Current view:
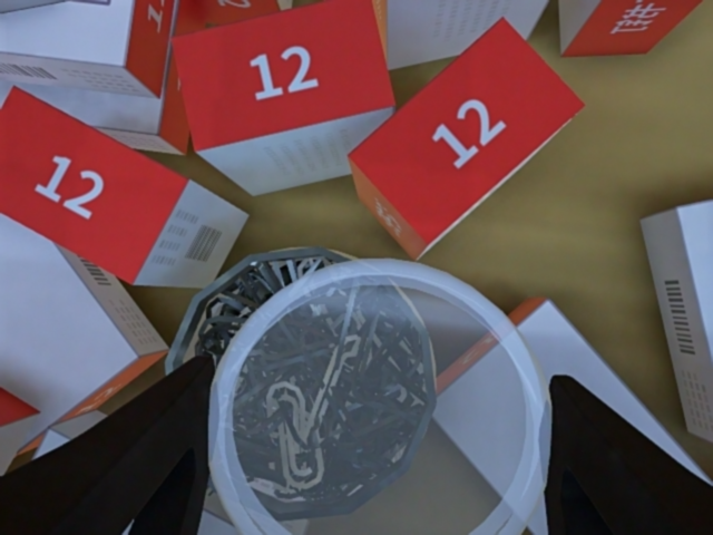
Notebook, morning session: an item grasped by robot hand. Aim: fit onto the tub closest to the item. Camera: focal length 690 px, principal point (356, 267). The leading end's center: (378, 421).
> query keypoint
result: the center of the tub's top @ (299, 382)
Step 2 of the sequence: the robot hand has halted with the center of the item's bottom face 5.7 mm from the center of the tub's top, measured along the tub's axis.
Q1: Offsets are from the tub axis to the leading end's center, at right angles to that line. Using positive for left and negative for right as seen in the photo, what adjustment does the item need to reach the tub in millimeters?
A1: +14.2 mm
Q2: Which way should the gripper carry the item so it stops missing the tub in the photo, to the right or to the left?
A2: It should carry it to the left.
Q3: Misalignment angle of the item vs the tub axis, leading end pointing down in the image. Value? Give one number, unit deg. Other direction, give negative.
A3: -7
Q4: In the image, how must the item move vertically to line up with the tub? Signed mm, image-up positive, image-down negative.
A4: +5.7 mm
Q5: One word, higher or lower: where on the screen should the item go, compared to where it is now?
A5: higher
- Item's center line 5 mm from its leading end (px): (378, 430)
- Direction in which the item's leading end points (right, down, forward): [0.04, -0.08, 1.00]
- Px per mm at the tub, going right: 5.6
